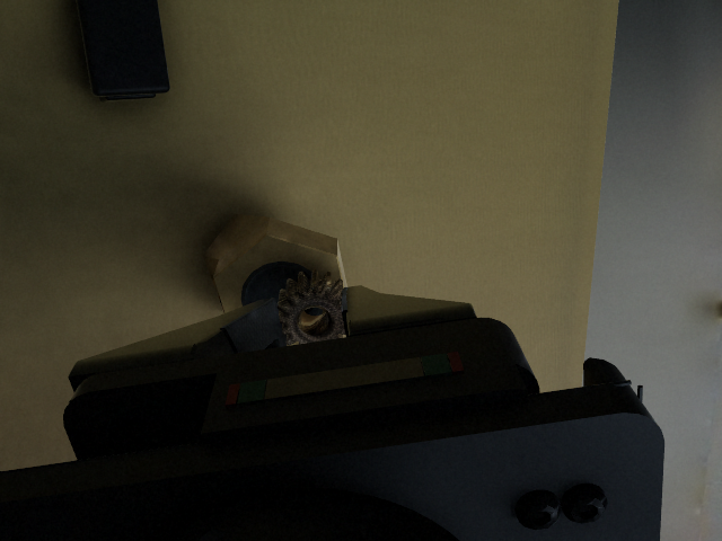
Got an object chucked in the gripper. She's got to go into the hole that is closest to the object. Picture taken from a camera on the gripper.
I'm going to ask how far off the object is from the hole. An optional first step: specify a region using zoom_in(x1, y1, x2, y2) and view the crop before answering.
zoom_in(170, 170, 440, 440)
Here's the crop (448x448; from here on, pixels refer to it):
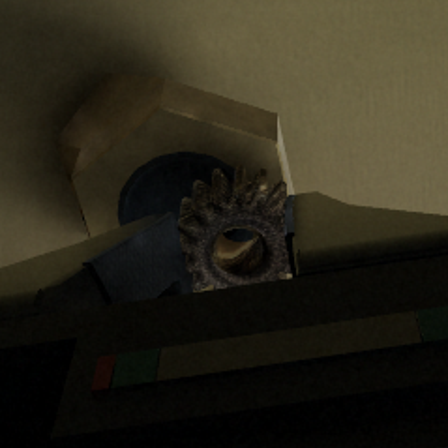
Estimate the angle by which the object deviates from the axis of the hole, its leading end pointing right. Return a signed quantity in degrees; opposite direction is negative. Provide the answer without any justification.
1
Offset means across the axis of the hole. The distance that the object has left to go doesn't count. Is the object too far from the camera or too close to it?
Too close to the camera, by 1.3 mm.
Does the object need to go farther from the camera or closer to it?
Farther from the camera, by 1.3 mm.
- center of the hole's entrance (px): (187, 214)
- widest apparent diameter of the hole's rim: 126 px
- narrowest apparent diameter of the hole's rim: 109 px
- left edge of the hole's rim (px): (124, 209)
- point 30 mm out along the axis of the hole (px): (175, 311)
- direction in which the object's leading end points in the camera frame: [-0.04, -0.38, 0.92]
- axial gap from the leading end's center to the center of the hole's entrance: 3.4 mm
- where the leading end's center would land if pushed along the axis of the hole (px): (240, 211)
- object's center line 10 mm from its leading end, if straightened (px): (239, 251)
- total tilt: 4°
